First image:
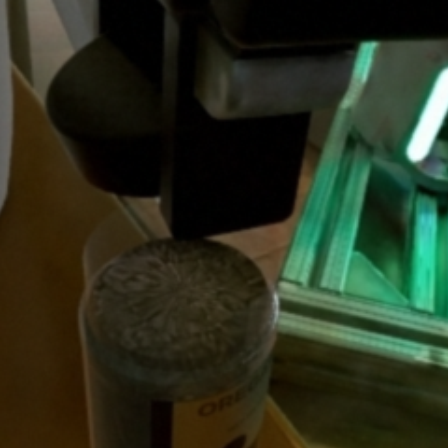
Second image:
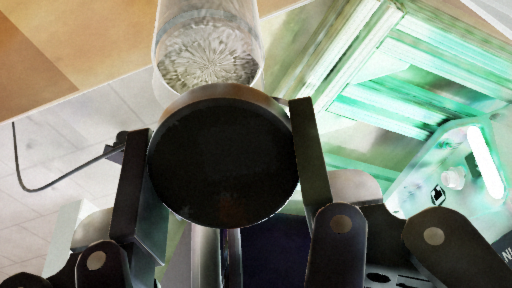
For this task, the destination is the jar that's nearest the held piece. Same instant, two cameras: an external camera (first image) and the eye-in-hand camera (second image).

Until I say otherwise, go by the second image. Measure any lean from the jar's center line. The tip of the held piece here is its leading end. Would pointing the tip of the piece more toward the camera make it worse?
No
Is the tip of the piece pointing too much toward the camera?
No
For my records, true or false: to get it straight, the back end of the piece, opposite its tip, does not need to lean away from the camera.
False
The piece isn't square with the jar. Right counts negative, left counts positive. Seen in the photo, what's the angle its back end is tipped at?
4°
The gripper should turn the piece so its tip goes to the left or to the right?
So the tip goes to the left.
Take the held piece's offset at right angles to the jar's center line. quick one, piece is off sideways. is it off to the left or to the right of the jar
to the right
